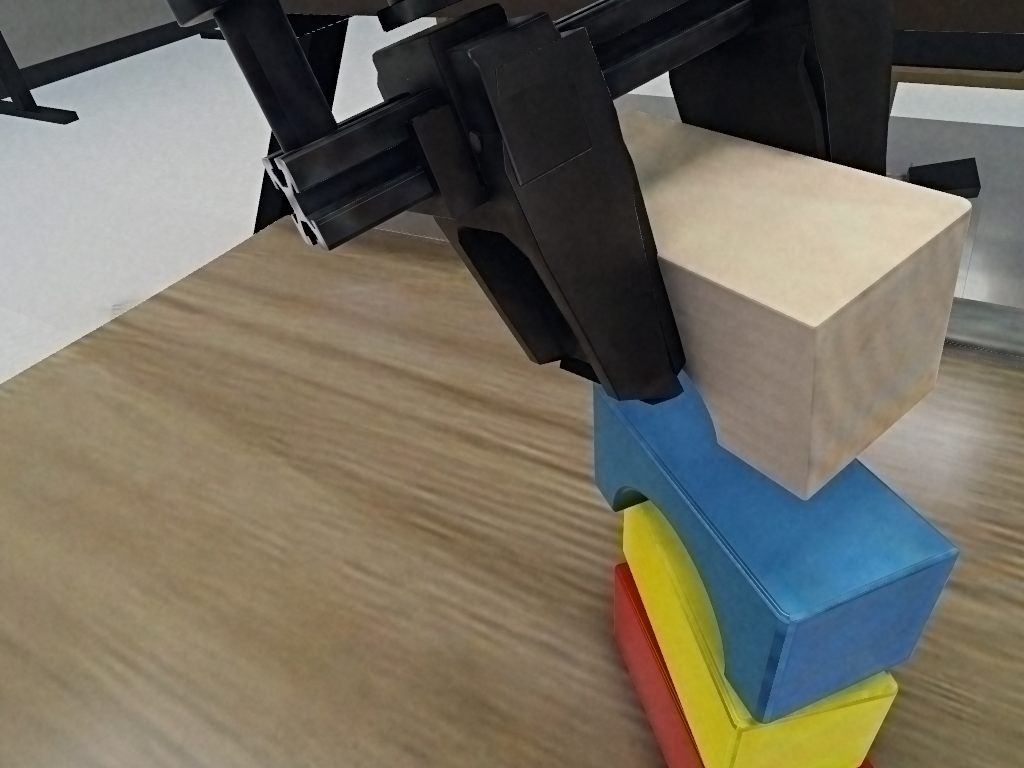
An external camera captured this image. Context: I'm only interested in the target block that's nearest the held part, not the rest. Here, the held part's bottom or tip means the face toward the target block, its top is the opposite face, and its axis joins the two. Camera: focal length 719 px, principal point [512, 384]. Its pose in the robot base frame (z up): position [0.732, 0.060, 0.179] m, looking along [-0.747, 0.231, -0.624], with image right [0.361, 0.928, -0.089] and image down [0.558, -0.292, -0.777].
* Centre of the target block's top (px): [748, 450]
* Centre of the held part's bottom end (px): [708, 347]
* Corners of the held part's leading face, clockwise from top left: [529, 320], [645, 247], [943, 383], [804, 502]
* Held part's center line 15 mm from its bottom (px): [704, 271]
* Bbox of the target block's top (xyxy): [588, 335, 966, 628]
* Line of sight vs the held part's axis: 49.7°
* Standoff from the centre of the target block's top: 17.3 mm
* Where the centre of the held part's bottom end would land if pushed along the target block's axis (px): [700, 425]
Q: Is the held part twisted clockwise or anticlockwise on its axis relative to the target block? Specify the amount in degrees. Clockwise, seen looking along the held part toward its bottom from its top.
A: 13.8° anticlockwise
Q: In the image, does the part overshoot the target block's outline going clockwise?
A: No.
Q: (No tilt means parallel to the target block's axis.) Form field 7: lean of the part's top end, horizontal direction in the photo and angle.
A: Left, 6.3°
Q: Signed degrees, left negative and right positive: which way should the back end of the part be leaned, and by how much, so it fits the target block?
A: +6.3°
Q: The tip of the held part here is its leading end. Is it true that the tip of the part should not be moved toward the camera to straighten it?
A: No
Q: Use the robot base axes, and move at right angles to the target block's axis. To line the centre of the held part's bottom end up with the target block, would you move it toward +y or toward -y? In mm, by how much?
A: 3.7 mm +y
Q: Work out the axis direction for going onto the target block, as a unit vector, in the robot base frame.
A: [0.00, 0.00, -1.00]
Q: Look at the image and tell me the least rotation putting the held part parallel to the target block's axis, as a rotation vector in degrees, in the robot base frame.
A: [-8, 0, 0]
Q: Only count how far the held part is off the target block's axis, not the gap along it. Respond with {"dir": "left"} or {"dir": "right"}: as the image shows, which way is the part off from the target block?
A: {"dir": "left"}
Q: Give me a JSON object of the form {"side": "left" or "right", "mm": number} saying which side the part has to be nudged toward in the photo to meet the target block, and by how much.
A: {"side": "right", "mm": 8.4}
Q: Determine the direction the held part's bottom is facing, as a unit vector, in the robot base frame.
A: [0.00, 0.14, -0.99]
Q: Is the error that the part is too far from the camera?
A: Yes
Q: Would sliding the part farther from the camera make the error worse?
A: Yes
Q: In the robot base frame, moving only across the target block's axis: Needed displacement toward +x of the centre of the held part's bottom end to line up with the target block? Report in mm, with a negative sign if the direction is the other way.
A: 8.9
